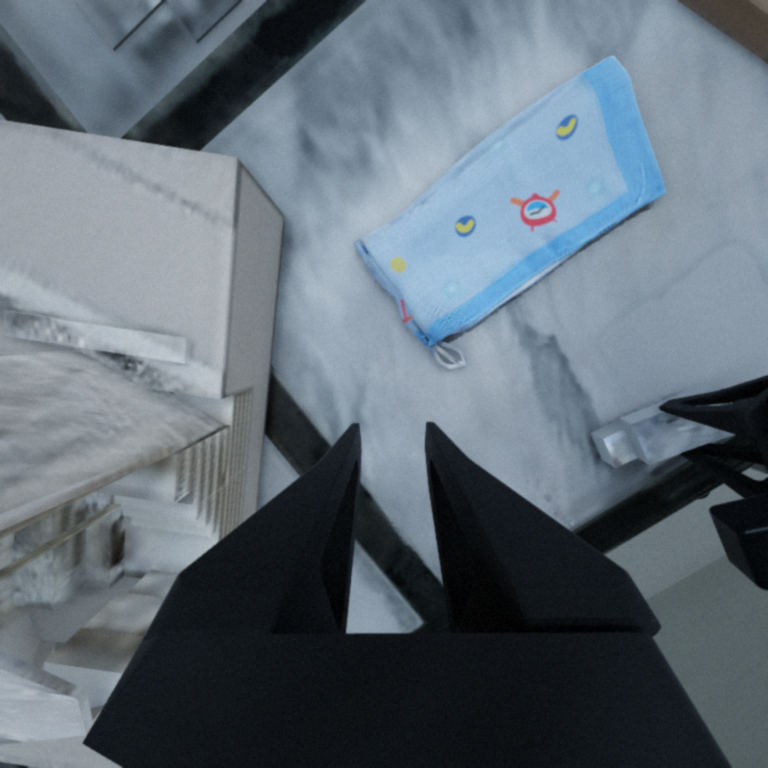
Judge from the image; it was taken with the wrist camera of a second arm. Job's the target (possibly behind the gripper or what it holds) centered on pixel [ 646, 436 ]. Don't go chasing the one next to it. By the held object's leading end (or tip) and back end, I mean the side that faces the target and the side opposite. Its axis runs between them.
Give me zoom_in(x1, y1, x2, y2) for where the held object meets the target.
zoom_in(528, 320, 768, 560)
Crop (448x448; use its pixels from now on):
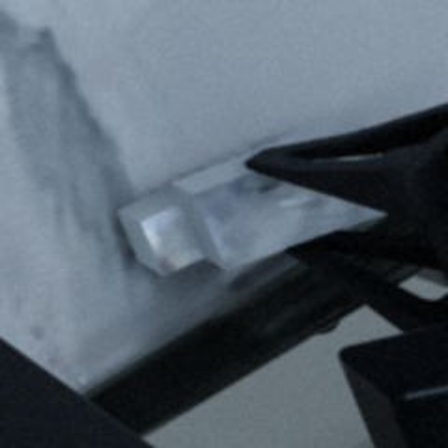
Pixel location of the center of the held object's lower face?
(263, 190)
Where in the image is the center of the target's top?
(220, 217)
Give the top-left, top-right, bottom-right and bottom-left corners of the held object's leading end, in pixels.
(170, 183), (331, 119), (360, 197), (201, 255)
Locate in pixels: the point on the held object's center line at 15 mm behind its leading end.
(289, 200)
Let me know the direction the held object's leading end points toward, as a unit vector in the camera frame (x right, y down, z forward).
[0.13, -0.20, 0.97]
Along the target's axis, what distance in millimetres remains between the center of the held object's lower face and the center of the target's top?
7.7 mm
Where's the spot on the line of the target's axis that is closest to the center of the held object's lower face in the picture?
(233, 222)
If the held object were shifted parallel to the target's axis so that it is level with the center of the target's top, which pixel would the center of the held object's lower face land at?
(249, 186)
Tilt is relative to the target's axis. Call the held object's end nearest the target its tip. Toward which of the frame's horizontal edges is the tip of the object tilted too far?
Toward the top edge
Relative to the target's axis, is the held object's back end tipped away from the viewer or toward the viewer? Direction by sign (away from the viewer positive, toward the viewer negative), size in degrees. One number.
-5
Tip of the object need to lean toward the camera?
Yes
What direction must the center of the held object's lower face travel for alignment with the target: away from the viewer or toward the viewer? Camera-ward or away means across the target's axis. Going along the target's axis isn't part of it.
toward
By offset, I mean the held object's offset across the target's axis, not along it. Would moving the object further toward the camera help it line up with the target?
Yes
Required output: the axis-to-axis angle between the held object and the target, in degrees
7 degrees
